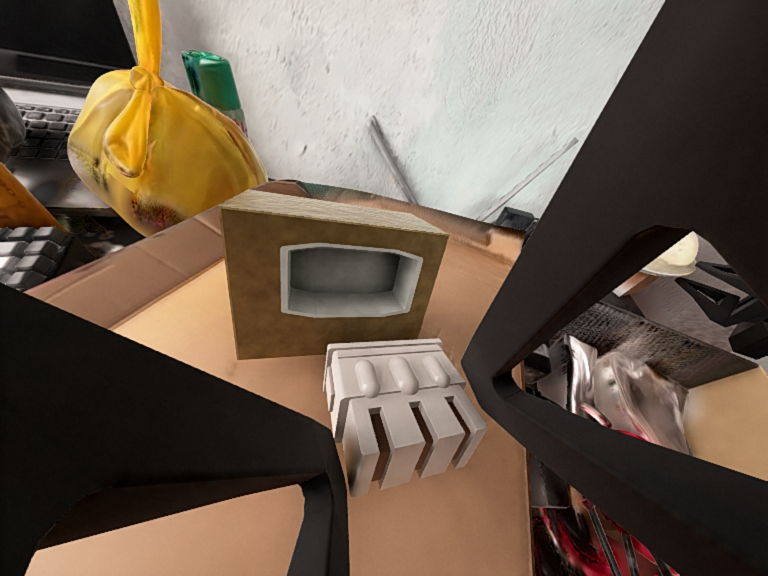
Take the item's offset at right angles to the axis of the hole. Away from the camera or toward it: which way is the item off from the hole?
away
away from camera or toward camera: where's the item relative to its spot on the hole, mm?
away from camera, 29 mm
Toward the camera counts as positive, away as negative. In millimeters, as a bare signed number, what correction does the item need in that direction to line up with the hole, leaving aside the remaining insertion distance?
29
